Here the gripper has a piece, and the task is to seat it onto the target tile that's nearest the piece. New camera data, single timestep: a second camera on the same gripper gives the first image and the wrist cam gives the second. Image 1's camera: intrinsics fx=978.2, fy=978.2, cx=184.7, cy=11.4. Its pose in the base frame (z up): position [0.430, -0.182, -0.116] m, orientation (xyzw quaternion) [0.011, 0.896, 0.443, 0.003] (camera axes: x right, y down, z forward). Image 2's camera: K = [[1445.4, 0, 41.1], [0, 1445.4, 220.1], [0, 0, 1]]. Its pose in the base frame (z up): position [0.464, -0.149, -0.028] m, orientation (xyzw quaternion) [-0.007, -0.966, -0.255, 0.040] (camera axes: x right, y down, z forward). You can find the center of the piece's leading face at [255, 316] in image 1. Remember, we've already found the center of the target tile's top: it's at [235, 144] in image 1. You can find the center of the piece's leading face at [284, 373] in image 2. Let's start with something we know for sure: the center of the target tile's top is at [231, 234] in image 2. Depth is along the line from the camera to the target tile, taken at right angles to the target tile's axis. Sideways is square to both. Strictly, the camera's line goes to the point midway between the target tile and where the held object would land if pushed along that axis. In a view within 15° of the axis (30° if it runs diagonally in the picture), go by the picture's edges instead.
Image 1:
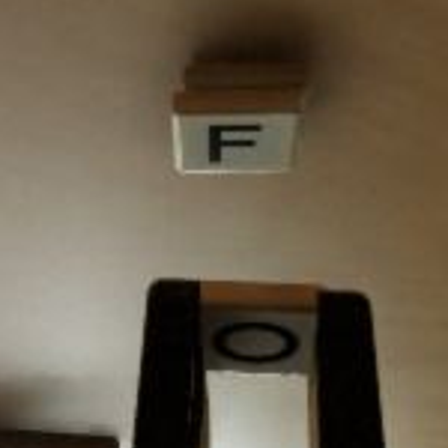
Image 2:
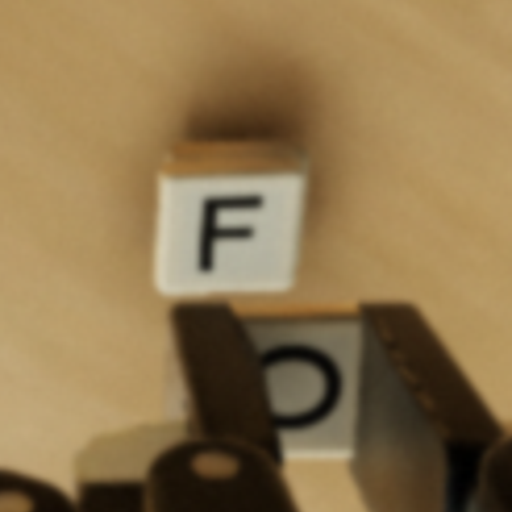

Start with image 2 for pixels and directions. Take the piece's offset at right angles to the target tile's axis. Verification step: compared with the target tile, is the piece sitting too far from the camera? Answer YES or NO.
YES
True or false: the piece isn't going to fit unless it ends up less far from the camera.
True
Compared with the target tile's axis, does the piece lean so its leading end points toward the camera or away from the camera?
away
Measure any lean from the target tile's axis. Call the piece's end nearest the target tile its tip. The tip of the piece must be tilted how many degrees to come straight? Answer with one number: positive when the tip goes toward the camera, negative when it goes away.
+11°
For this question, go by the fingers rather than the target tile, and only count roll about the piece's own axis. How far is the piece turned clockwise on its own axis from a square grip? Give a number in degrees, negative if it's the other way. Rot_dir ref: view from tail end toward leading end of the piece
0
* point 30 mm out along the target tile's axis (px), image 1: [244, 345]
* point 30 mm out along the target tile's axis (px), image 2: [282, 366]
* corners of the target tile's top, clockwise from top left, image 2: [163, 172], [309, 168], [295, 292], [156, 297]
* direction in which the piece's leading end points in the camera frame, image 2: [-0.02, -0.33, 0.94]
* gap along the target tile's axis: 24.3 mm
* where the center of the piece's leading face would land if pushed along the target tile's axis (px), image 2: [243, 266]
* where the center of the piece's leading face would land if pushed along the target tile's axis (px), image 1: [248, 160]
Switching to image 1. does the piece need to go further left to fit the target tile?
yes
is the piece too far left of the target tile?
no
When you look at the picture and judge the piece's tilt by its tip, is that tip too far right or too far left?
The tip is too far right.
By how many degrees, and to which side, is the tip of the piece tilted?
3° to the right
